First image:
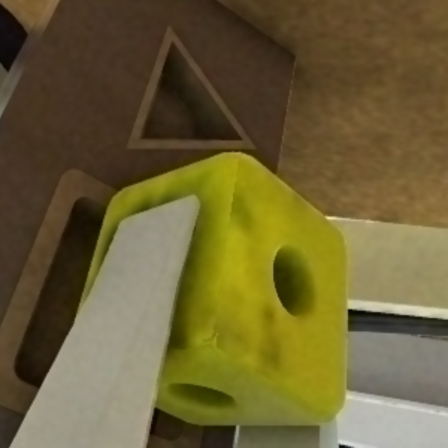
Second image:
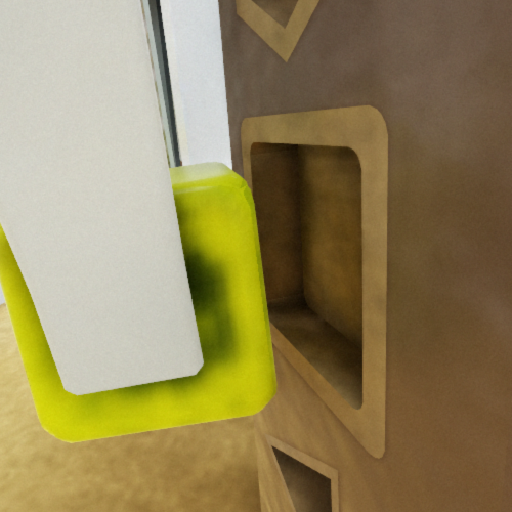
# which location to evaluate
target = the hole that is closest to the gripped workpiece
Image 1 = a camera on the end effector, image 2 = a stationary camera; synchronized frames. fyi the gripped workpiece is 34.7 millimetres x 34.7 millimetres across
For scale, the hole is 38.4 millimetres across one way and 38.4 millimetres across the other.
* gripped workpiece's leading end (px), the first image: (149, 305)
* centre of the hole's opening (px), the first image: (126, 313)
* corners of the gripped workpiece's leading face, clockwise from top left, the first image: (108, 190), (216, 263), (191, 426), (57, 363)
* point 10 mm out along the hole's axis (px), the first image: (152, 305)
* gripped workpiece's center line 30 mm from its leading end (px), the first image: (272, 284)
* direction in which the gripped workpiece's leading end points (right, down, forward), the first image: [-0.70, 0.33, 0.63]
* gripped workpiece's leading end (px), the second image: (250, 265)
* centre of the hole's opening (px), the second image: (295, 255)
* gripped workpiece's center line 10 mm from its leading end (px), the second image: (192, 274)
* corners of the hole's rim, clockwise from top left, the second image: (249, 141), (361, 147), (363, 419), (261, 312)
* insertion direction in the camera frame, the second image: [0.97, -0.16, 0.20]
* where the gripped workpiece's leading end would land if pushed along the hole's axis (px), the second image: (295, 257)
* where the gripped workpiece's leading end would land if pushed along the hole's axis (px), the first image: (127, 312)
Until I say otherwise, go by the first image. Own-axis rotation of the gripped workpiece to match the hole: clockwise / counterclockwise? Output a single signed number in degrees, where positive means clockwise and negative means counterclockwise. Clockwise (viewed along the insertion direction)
1
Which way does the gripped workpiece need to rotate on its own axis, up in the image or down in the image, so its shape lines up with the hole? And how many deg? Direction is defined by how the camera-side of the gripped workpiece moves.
up, 1°
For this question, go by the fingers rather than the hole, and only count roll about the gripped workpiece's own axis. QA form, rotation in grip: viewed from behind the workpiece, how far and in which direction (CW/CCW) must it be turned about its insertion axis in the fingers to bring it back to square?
2° CW
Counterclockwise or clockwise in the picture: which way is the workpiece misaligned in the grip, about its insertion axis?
counterclockwise
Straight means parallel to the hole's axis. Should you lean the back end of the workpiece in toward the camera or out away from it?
toward
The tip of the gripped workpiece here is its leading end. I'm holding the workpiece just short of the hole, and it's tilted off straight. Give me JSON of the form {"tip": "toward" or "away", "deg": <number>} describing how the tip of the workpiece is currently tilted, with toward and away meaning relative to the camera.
{"tip": "toward", "deg": 11}
